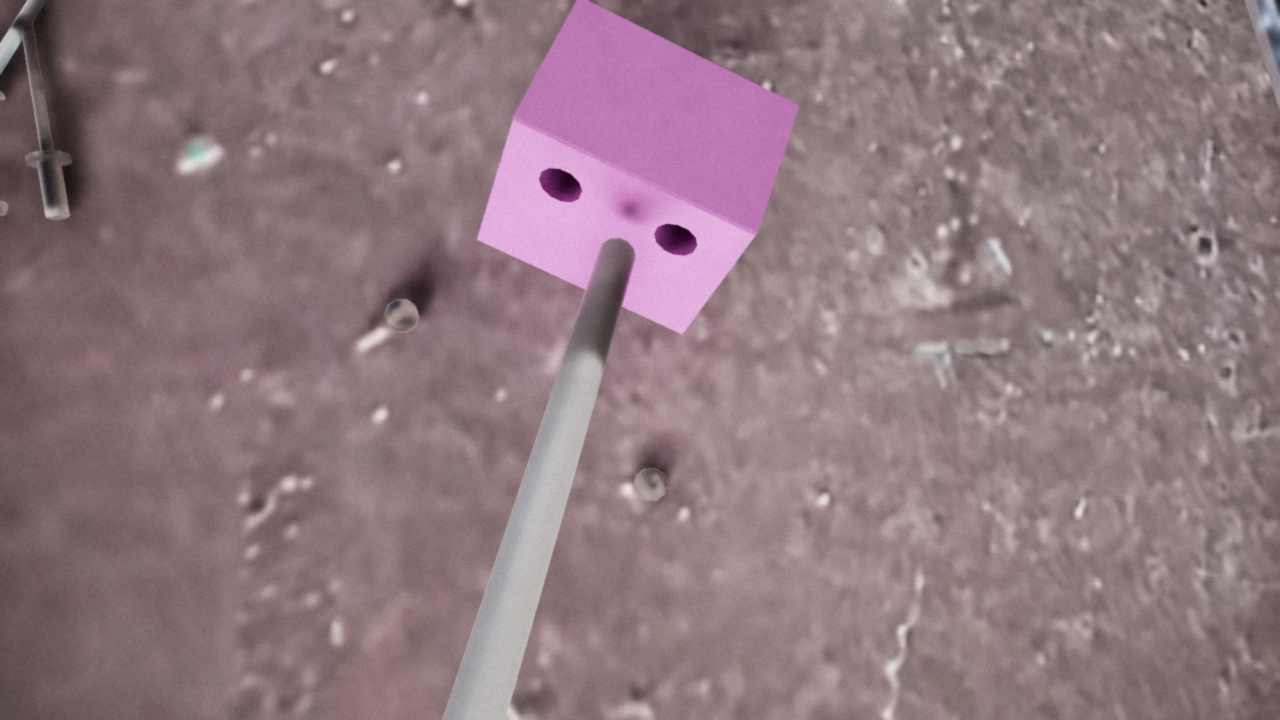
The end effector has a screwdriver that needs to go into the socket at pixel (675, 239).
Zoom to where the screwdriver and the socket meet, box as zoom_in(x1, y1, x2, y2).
zoom_in(430, 130, 740, 440)
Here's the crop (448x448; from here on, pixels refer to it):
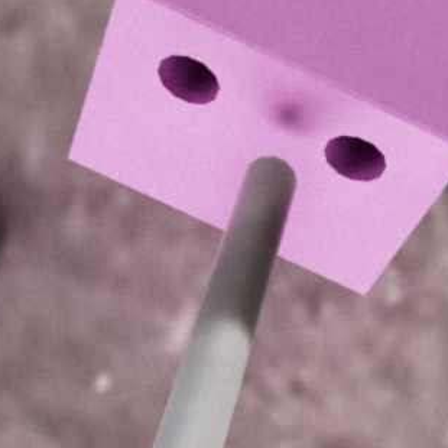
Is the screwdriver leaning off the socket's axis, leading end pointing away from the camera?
Yes
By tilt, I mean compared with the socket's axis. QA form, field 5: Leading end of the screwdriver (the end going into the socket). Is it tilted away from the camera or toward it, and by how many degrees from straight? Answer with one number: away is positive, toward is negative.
11.1°
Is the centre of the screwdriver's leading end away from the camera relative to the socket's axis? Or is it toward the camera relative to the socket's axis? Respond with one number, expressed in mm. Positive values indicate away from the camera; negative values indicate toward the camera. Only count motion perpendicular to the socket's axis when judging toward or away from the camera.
-1.6
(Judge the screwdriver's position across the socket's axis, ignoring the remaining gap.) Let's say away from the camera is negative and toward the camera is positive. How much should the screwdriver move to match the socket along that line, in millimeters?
-1.6 mm
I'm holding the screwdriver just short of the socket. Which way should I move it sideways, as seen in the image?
Right.
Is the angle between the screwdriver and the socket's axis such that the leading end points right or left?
Left
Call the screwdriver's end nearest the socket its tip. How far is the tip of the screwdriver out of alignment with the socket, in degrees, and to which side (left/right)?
4.4 degrees, left
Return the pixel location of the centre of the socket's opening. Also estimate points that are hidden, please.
(355, 158)
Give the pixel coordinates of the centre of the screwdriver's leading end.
(273, 169)
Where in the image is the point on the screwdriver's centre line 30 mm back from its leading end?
(203, 400)
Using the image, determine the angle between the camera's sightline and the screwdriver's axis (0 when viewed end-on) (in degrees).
42.3°
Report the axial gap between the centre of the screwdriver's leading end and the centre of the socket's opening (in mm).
6.3 mm
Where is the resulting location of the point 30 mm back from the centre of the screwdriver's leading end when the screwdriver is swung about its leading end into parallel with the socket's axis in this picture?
(165, 424)
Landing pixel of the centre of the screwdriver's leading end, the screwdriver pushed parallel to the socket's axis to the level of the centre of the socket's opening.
(293, 122)
